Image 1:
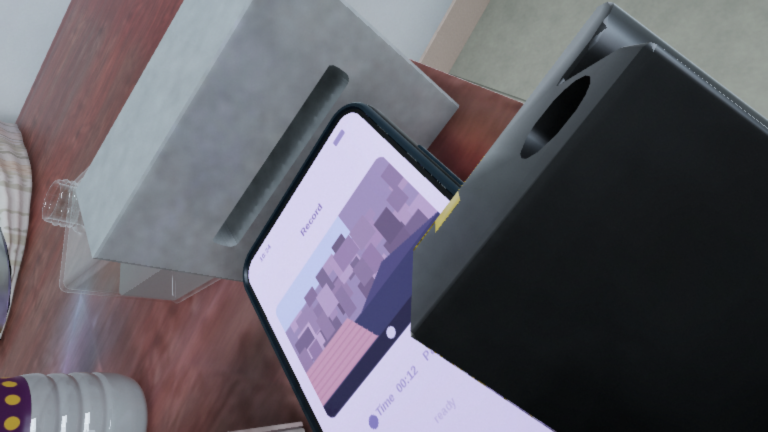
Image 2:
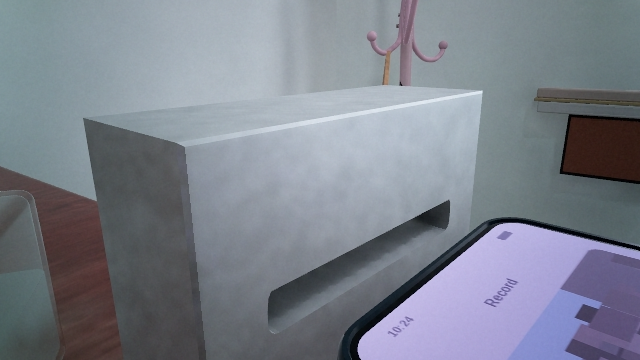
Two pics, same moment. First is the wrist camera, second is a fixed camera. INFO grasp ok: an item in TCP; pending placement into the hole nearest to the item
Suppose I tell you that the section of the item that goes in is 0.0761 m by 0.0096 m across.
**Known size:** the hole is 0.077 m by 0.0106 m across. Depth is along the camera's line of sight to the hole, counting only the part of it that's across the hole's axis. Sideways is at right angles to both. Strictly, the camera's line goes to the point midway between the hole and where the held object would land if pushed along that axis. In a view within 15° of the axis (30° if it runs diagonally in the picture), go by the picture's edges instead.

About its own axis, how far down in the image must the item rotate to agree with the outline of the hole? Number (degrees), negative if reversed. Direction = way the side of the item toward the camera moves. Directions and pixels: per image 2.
-5
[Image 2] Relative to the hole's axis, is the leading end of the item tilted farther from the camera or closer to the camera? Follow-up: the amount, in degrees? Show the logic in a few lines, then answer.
Leading end at [424, 278]
30 mm back along its center line: [560, 331]
If it were straight, that would be at [561, 331]
The difference has a component of 1.0 px closer to the camera
At about 0.94 px/mm, that's 1.0 / 0.94 = 1.1 mm
Its tail end leans asin(1.1 / 30) = 2° that way, so its leading end points farther from the camera
Answer: Farther, 2°
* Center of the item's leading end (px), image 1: [297, 188]
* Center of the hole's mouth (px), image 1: [279, 162]
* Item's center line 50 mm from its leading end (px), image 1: [371, 292]
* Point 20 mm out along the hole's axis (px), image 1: [304, 193]
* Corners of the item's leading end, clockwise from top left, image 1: [338, 102], [358, 113], [263, 262], [241, 259]
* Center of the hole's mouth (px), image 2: [380, 253]
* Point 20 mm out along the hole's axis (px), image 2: [450, 279]
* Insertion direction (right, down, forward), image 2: [-0.73, -0.19, 0.66]
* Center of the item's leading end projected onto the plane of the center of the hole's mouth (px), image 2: [376, 260]
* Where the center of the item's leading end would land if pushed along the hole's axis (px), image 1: [280, 167]
